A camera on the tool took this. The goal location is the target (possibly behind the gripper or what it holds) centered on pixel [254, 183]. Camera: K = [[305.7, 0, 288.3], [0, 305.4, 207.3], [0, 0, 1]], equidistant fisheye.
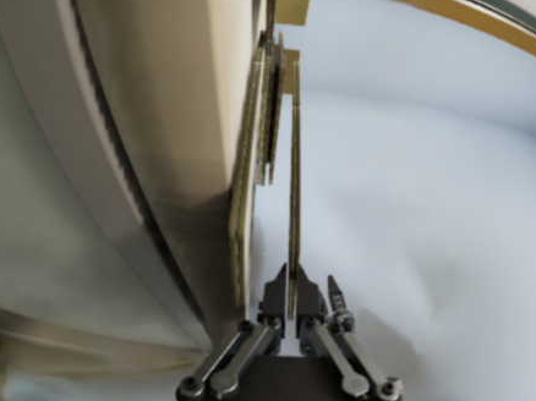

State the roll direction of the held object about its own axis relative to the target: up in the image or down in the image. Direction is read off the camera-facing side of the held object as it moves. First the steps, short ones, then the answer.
Across its leading end, its midline runs from (287,296) to (291,125)
Matched to the target, that would run from (287,291) to (291,133)
So it's rolled about 7° down in the image
=> Down
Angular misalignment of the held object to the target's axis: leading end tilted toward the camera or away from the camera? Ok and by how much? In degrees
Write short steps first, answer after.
If it were straight, the held object would be seen about 96° from end-on
It's seen about 90° from end-on
Its back end leans 96 - 90 = 6° toward the camera, so its leading end points away from the camera
=> Away, 6°
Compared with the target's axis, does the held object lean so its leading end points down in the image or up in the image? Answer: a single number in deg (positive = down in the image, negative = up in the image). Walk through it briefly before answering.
Leading end at (290,193)
10 mm back along its center line: (300,194)
If it were straight, that would be at (300,194)
The difference has a component of 0.4 px up in the image
At about 1.01 px/mm, that's 0.4 / 1.01 = 0.4 mm
Its back end leans asin(0.4 / 10) = 2° that way, so its leading end points down in the image
=> 2
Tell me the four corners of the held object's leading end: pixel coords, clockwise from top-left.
(293,61), (290,172), (287,321), (287,248)
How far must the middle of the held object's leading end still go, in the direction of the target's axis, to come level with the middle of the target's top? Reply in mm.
35.6 mm
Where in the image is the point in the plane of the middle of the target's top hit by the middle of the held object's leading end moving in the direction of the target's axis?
(253,191)
